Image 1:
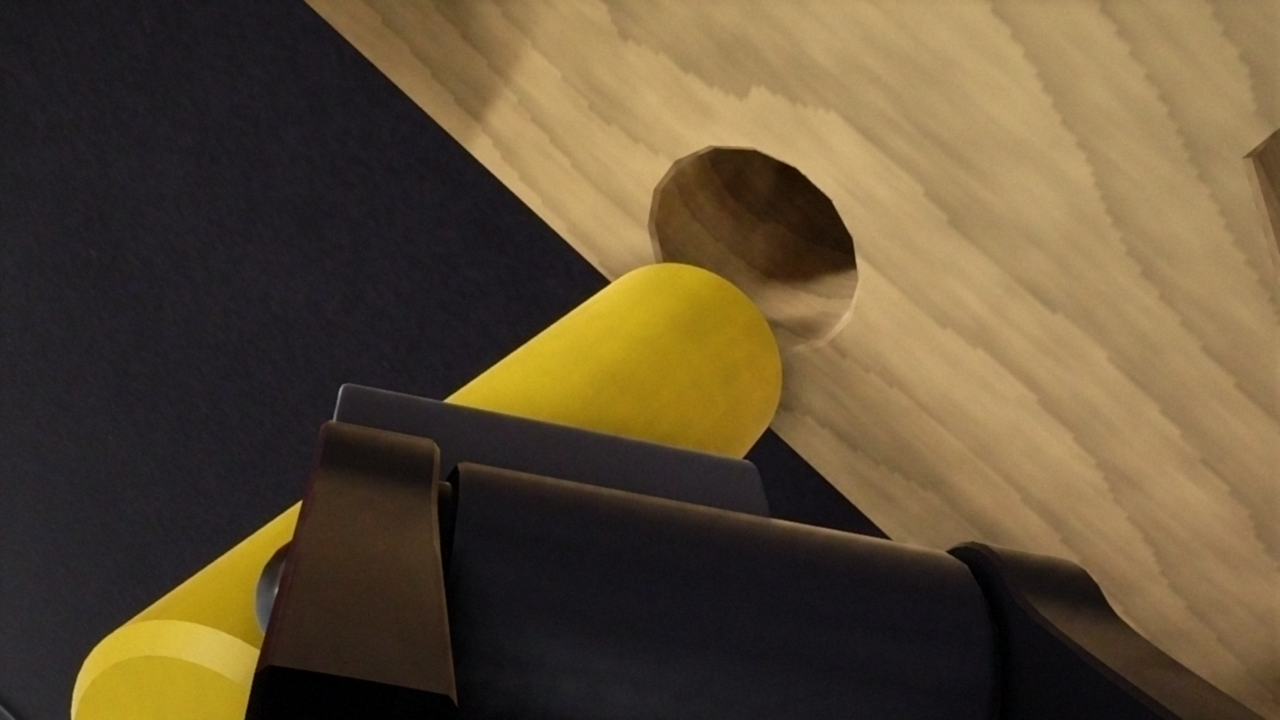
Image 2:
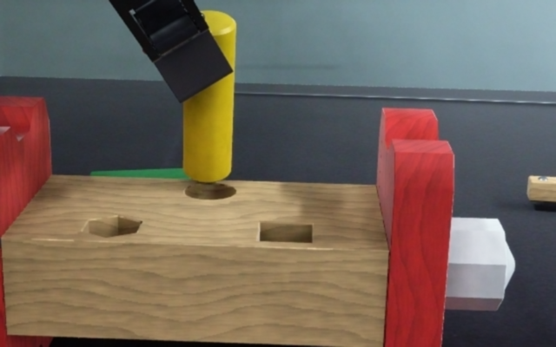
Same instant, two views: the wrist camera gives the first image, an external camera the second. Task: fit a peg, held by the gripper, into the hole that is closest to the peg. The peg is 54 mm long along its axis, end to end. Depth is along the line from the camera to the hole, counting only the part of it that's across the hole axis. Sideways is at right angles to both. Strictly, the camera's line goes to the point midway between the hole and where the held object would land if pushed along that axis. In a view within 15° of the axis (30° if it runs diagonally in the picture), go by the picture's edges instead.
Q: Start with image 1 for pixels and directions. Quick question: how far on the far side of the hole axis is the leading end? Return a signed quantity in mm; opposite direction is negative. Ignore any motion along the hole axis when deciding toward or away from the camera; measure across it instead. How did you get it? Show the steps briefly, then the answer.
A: Image 1: leading end at (684, 361), hole at (751, 253)
Image 2: leading end at (207, 170), hole at (209, 191)
Let g be the gap along the axis, d the offset away from image 1's camera, and s the offset to the right in image 1
s ≈ 1.8 mm
In image 1 it looks 9.1 mm out along the axis: 0.65 g + 0.76 d - 0.01 s = 9.1
In image 2 it looks 6.7 mm out along the axis: 0.95 g + 0.32 d + 0.03 s = 6.7
Solving: g = 4.2 mm, d = 8.4 mm
So: 8.4
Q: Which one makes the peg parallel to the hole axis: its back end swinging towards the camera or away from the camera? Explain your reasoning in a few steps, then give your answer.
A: Leading end at (684, 361)
10 mm back along its center line: (632, 410)
If it were straight, that would be at (614, 437)
The difference has a component of 27.3 px towards the camera
At about 9.53 px/mm, that's 27.3 / 9.53 = 2.9 mm
Its back end leans asin(2.9 / 10) = 17° that way, so its leading end points away from the camera
So: Away
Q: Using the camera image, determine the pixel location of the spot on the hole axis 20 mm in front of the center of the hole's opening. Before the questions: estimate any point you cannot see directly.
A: (605, 407)
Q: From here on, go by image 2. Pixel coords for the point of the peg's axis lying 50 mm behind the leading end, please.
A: (209, 32)
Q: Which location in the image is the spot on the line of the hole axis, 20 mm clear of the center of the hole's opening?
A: (210, 130)
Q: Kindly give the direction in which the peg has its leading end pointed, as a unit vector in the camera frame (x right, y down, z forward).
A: [-0.06, 0.82, 0.56]
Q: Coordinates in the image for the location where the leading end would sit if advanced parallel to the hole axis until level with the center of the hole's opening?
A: (207, 182)
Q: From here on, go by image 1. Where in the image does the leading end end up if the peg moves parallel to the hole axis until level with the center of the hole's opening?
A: (711, 332)
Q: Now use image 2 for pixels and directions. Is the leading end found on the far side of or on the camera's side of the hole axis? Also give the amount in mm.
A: Far side, 8.6 mm
